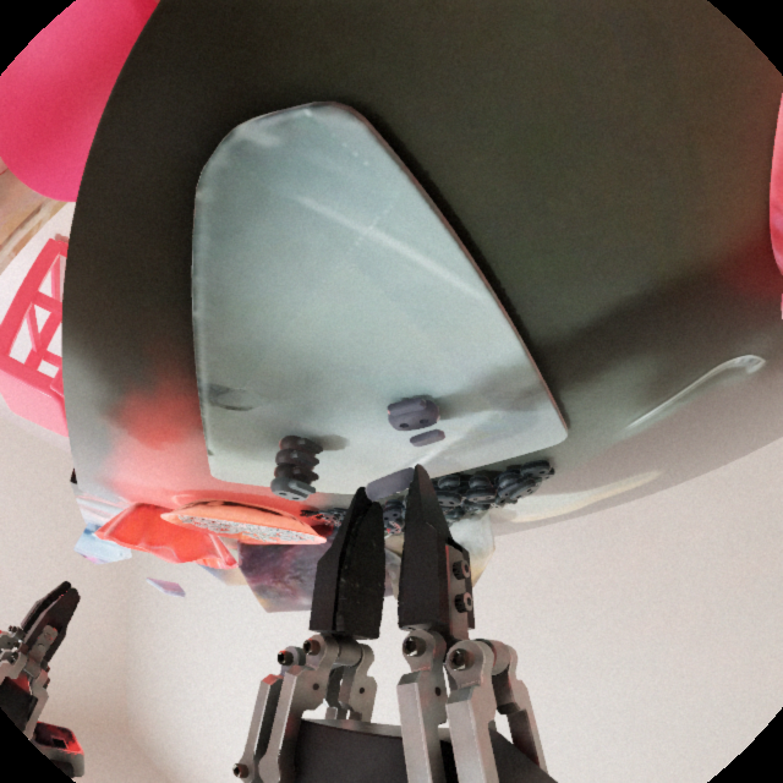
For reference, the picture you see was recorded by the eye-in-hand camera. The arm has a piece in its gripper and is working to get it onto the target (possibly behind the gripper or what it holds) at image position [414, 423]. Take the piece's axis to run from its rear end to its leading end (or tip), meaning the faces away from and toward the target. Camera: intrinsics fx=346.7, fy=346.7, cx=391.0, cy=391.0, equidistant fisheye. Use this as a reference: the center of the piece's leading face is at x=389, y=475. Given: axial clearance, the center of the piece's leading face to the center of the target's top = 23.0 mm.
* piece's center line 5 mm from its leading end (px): x=393, y=487
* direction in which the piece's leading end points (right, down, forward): [-0.35, -0.89, 0.29]
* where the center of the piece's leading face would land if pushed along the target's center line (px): x=388, y=422
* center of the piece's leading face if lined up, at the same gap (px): x=416, y=476

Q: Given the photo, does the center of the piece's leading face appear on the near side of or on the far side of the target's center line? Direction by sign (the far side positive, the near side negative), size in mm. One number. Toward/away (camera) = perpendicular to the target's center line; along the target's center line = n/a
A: -1

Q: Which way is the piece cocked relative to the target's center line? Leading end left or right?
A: left

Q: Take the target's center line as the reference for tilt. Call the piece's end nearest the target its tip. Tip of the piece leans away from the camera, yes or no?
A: No

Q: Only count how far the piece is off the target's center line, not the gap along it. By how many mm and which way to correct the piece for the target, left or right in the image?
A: 11 mm right

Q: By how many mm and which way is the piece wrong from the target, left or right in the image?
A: 11 mm left
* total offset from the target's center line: 11 mm
